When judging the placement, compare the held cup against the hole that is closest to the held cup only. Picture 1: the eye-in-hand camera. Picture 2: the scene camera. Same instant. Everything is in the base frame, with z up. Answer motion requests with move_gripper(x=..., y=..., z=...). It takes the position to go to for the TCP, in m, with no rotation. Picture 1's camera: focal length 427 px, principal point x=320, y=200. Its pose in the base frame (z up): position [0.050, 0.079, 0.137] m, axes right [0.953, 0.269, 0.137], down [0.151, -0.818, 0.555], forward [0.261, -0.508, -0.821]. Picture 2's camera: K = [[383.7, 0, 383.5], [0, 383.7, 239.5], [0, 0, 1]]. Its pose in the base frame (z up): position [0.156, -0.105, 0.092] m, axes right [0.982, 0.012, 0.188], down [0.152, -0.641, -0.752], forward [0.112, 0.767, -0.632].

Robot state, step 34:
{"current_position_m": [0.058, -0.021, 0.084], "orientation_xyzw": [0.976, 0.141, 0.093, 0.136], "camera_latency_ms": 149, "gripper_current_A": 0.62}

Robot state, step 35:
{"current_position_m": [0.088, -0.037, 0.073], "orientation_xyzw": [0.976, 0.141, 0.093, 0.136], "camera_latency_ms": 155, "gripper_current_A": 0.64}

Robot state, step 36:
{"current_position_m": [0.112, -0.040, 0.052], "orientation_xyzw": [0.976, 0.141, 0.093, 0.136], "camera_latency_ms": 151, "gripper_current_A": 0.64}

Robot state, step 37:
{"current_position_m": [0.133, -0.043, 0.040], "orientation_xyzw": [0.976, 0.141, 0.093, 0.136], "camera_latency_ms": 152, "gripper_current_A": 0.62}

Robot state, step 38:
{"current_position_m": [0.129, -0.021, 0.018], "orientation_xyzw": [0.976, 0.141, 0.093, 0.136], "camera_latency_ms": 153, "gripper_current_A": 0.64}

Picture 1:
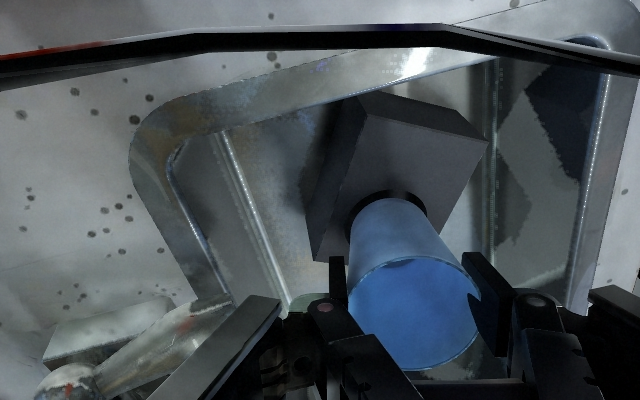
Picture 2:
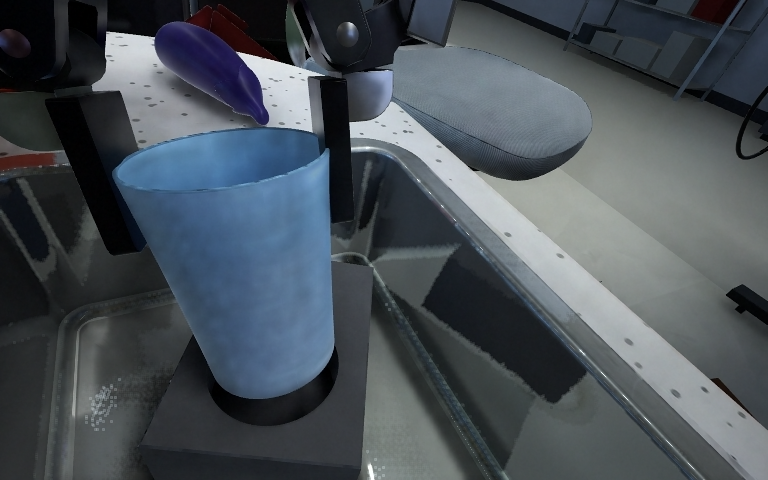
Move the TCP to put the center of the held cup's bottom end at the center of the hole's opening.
move_gripper(x=0.129, y=-0.021, z=0.011)
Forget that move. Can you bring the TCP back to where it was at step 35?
move_gripper(x=0.088, y=-0.037, z=0.073)
